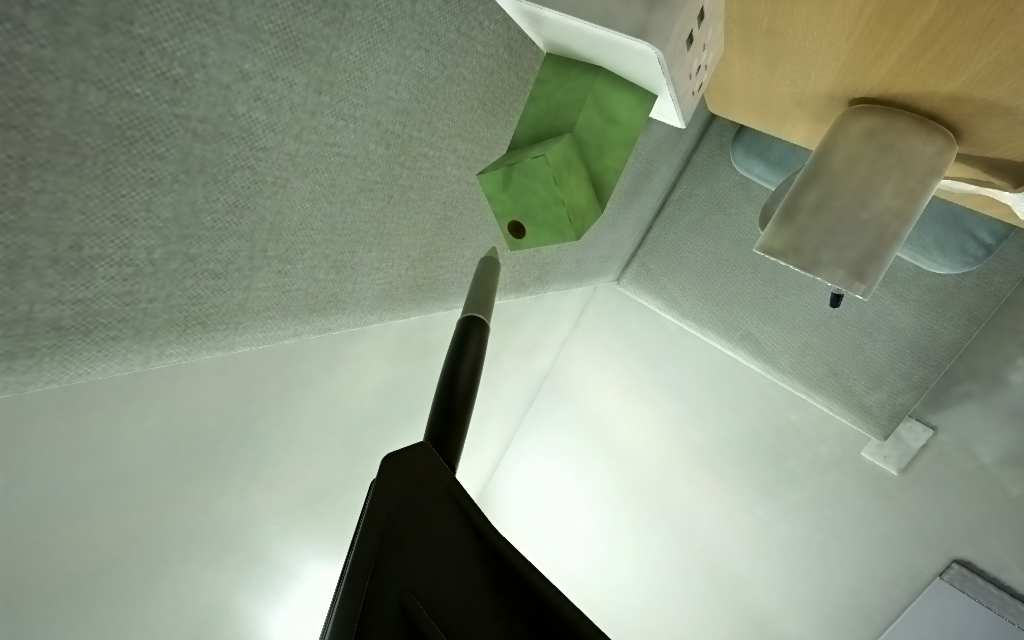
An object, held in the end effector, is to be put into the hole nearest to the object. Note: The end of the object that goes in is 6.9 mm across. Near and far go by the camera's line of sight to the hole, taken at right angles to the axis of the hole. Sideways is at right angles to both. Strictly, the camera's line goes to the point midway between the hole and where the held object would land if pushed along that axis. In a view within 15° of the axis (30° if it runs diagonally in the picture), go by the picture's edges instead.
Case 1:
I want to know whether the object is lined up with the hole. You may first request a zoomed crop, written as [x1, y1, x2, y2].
[420, 180, 560, 320]
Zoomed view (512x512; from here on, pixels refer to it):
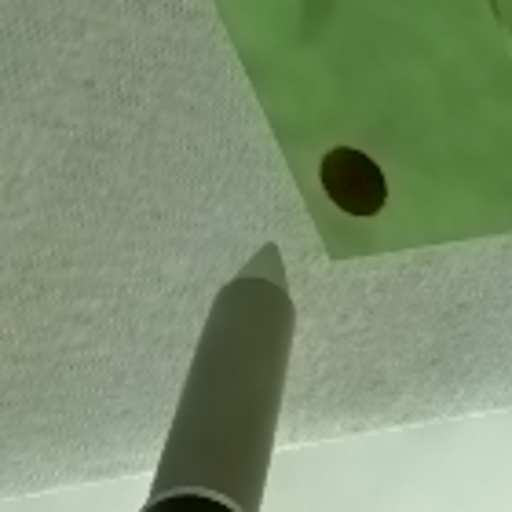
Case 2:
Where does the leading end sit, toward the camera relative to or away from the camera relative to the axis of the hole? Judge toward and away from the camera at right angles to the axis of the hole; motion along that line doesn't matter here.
Away
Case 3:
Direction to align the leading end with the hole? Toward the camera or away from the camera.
Toward
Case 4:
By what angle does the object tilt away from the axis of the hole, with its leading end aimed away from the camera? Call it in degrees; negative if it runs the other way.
24
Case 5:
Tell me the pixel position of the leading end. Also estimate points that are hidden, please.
(270, 249)
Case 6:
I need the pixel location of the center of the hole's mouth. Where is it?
(353, 182)
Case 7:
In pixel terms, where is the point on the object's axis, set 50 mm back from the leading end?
(218, 449)
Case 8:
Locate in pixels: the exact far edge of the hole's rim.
(332, 201)
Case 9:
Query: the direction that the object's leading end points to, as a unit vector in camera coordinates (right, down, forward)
[0.08, -0.53, 0.84]
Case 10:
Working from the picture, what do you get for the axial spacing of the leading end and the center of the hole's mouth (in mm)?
16.8 mm
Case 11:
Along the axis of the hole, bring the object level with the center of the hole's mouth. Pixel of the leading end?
(338, 187)
